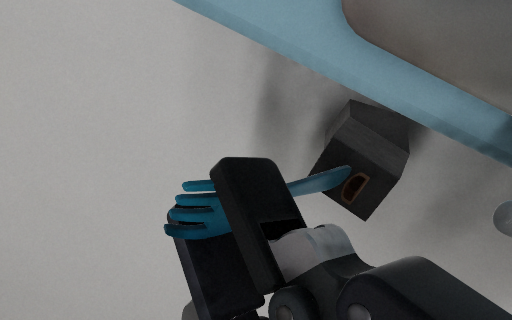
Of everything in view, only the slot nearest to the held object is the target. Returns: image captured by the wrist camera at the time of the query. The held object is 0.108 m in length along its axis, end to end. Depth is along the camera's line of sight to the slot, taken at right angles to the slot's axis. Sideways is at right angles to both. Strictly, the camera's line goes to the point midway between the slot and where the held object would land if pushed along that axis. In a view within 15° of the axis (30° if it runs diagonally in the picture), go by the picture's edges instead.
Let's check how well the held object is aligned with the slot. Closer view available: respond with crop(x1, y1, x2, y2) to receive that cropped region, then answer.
crop(250, 80, 400, 230)
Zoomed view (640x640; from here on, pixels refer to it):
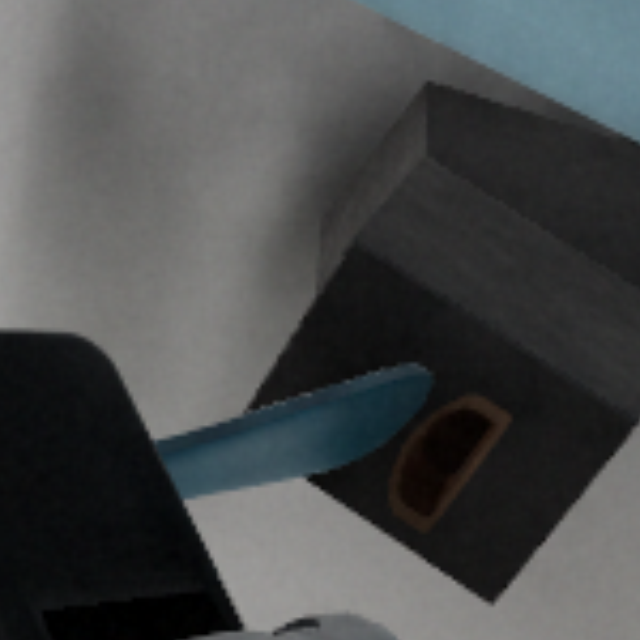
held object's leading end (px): (413, 398)
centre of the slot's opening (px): (438, 457)
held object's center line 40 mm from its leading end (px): (228, 442)
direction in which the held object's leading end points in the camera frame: [0.61, -0.08, 0.79]
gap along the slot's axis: 2.6 mm
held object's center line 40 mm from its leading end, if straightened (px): (298, 575)
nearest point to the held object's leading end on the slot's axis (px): (432, 467)
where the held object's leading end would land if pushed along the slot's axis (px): (419, 389)

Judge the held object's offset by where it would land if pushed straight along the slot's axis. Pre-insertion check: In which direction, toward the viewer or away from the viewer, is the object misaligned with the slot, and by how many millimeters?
Toward the viewer, 6.4 mm

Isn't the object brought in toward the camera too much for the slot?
Yes

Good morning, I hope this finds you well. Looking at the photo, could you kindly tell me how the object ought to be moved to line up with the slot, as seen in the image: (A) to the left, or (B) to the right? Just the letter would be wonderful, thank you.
B

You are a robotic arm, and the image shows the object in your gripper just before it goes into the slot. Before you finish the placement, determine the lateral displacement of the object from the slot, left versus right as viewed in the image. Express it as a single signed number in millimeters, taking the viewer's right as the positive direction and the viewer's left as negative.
-5.8 mm

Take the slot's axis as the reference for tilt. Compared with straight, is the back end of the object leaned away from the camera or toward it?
Toward the camera

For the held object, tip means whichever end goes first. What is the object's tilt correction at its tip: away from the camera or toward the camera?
The tip needs 10° toward the camera.

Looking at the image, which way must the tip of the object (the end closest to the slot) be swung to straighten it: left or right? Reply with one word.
left
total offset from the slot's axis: 8.6 mm
